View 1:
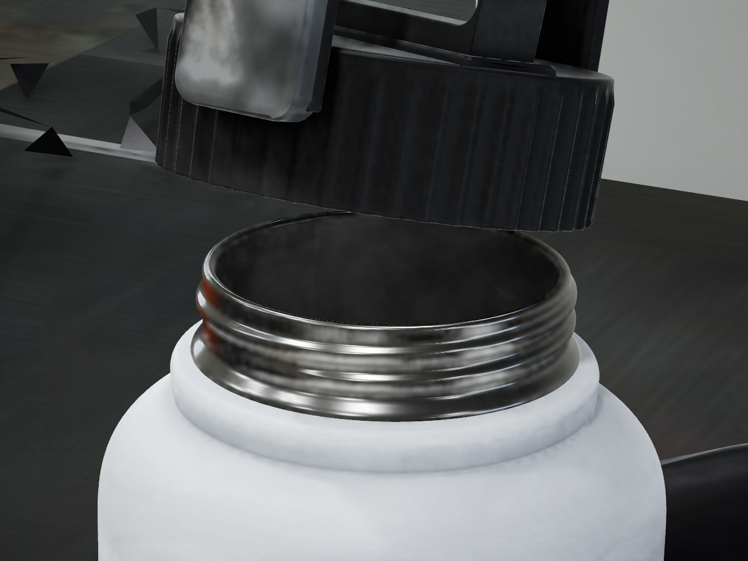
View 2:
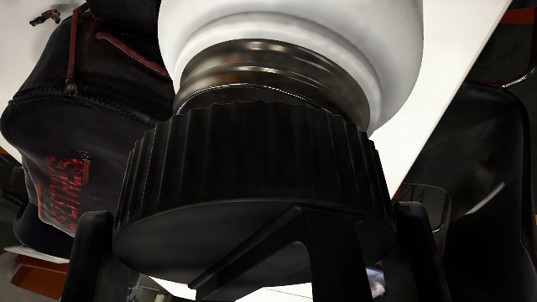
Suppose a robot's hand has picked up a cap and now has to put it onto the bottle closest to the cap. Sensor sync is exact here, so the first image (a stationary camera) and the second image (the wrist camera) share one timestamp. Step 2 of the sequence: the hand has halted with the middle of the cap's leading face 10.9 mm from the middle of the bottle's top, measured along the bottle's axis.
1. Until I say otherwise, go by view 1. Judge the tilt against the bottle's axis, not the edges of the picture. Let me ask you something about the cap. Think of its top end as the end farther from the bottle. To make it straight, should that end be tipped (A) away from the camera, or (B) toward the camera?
B
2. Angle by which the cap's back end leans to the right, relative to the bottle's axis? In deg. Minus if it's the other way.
7.1
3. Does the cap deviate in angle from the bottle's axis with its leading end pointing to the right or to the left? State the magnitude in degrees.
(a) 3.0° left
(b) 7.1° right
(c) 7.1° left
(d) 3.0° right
c
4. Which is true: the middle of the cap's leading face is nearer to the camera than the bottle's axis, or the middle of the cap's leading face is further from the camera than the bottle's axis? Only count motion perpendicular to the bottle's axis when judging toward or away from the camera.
Further
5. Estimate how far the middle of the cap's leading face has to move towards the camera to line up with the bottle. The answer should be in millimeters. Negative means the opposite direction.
2
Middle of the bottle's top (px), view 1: [386, 263]
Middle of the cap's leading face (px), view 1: [373, 193]
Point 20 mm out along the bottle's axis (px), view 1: [389, 140]
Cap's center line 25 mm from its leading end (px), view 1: [397, 33]
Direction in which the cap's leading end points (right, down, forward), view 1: [-0.15, 0.98, 0.13]
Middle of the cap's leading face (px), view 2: [255, 176]
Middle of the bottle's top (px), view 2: [263, 148]
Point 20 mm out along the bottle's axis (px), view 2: [248, 209]
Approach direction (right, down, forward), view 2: [0.20, -0.84, 0.51]
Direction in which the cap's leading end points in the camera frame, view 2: [-0.04, -0.85, 0.53]
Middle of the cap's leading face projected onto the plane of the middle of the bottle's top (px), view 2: [263, 144]
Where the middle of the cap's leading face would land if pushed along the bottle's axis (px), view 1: [372, 260]
